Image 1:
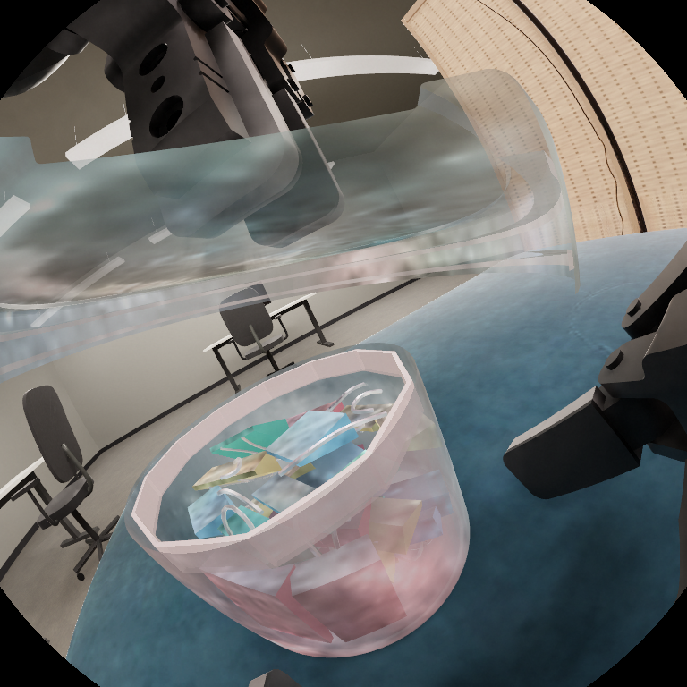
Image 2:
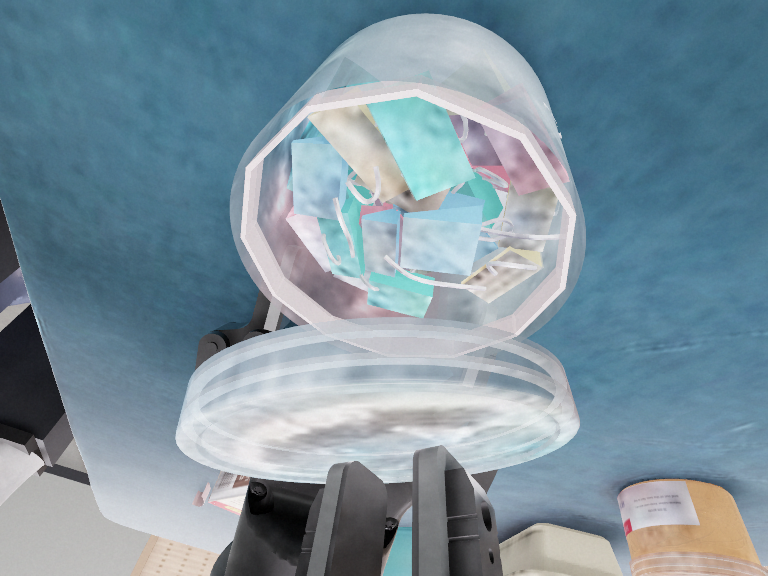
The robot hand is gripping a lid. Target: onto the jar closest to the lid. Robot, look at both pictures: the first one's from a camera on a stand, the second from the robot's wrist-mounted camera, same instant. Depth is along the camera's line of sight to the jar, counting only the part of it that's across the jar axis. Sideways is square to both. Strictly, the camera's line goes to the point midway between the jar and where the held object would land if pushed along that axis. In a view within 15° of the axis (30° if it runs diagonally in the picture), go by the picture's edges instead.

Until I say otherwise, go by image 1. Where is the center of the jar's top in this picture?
(257, 423)
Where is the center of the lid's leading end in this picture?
(248, 310)
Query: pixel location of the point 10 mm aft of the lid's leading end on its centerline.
(239, 258)
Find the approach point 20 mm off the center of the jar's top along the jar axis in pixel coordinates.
(222, 365)
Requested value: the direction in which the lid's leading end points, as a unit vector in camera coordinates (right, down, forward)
[0.16, 0.97, 0.21]
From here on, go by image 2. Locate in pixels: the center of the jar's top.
(397, 262)
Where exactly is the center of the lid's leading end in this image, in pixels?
(379, 407)
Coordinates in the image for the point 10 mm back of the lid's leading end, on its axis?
(380, 443)
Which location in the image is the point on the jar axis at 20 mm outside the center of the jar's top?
(386, 314)
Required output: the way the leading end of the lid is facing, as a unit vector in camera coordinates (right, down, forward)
[-0.04, -0.82, 0.57]
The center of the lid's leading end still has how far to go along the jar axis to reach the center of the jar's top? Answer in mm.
29 mm
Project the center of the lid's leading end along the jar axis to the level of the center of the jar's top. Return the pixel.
(394, 328)
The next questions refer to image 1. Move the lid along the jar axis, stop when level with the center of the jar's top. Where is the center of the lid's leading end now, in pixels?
(317, 436)
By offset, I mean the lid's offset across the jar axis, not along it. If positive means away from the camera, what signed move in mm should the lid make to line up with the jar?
+28 mm
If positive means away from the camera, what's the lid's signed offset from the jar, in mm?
-28 mm
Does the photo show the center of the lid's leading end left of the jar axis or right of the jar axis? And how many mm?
11 mm right
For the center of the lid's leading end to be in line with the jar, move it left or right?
left
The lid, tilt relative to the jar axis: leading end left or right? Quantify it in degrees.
15° left
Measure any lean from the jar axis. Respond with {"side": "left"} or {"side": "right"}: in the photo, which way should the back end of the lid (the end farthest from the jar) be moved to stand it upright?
{"side": "left"}
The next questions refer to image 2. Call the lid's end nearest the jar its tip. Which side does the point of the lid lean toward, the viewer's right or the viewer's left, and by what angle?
The viewer's left, 13°
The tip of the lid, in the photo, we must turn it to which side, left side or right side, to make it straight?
right
